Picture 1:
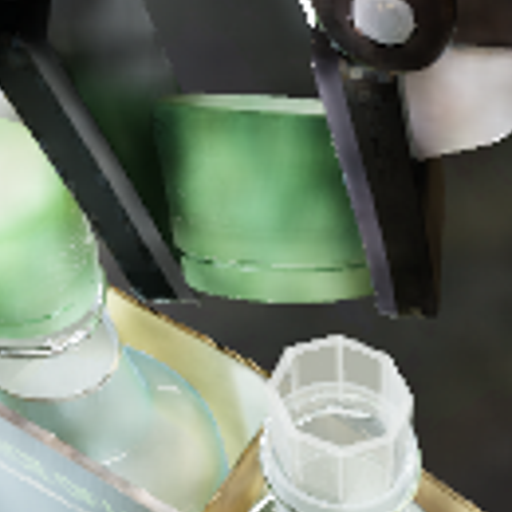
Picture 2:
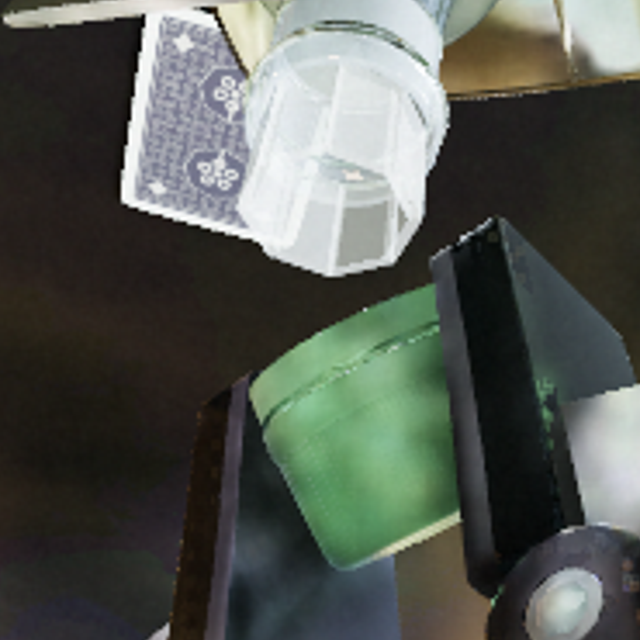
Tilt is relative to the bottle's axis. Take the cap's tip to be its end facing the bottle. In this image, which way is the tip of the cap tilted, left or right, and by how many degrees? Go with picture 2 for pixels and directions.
Left, 32 degrees
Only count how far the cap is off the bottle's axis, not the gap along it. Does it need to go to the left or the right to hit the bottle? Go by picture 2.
left
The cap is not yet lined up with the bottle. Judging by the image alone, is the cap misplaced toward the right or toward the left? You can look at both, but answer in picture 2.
Toward the right
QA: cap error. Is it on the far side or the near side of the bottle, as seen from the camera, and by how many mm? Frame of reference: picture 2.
Near side, 2.7 mm
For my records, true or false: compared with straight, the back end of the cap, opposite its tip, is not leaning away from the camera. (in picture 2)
False
